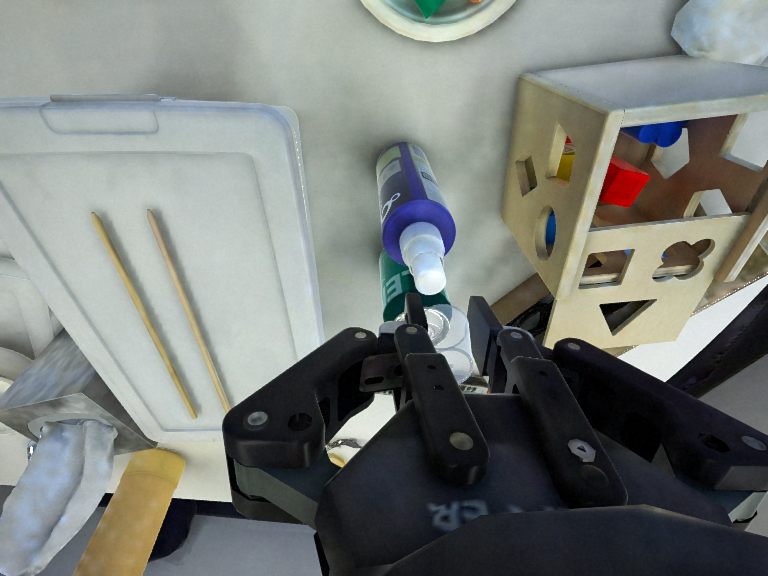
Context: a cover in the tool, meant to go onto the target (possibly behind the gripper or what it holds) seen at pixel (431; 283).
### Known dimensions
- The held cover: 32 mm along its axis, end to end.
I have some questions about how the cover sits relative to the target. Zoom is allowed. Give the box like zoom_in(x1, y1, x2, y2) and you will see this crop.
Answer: zoom_in(330, 240, 540, 450)
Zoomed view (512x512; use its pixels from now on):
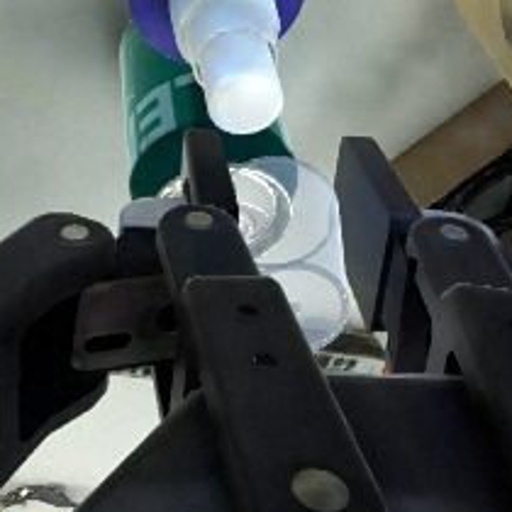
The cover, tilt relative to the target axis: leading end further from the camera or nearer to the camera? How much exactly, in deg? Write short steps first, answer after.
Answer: If it were straight, the cover would be seen about 46° from end-on
It's seen about 32° from end-on
Its back end leans 46 - 32 = 14° nearer to the camera, so its leading end points further from the camera
Final answer: further, 14°
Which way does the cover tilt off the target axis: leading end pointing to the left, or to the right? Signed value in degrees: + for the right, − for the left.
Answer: +1
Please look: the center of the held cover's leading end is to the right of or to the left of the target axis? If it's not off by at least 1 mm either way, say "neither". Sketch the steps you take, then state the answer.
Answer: Leading end at [272, 213], target at [246, 106]
Gap along the axis ≈ 34.4 mm
Pushed straight on, it lands at [246, 107]
Its miss has a component of 0.6 px to the left
Scale that way ≈ 4.36 px/mm
Offset = 0.6 / 4.36 = 0.1 mm
Final answer: neither
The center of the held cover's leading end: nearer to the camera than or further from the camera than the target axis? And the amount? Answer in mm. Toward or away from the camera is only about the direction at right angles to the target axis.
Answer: further, 0.4 mm
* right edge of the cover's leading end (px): [337, 198]
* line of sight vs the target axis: 39°
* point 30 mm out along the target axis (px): [269, 196]
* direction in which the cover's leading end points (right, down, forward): [0.04, -0.42, 0.91]
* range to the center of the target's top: 20.0 cm
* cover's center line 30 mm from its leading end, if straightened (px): [303, 335]
